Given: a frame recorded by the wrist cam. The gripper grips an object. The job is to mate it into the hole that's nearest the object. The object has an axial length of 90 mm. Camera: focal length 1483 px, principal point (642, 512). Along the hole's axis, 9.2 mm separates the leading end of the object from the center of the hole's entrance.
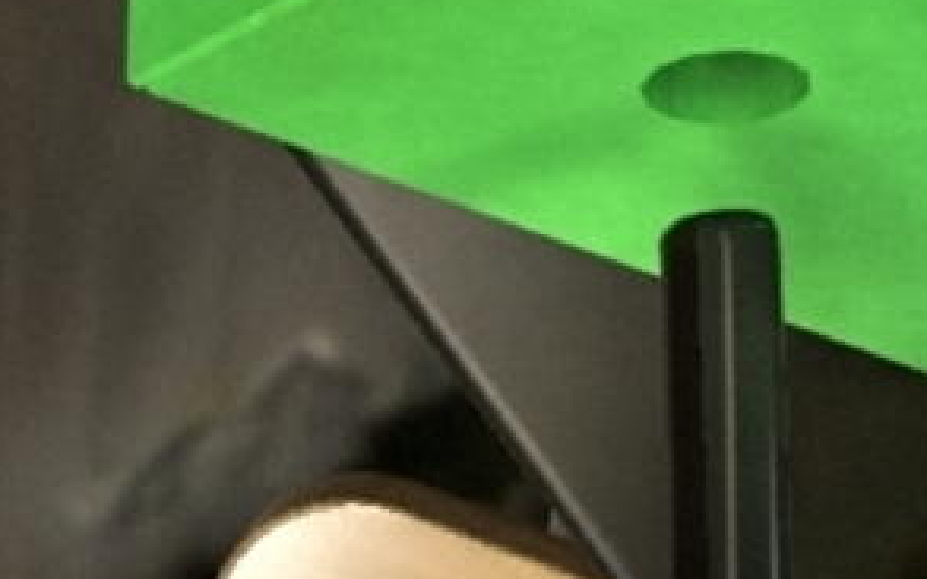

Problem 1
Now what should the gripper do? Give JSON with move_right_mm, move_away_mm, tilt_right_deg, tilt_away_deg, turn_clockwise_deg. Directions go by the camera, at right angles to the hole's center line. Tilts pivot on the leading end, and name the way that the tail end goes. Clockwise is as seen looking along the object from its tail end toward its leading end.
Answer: {"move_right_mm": 0.8, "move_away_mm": -2.9, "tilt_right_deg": 0, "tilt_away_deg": -9, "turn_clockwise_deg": 0}
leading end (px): (720, 214)
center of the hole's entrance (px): (725, 89)
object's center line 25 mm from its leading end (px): (731, 527)
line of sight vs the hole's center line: 65°
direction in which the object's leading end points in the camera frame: [-0.04, -1.00, -0.01]
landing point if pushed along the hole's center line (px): (716, 105)
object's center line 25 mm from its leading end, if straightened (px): (731, 524)
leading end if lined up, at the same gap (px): (729, 201)
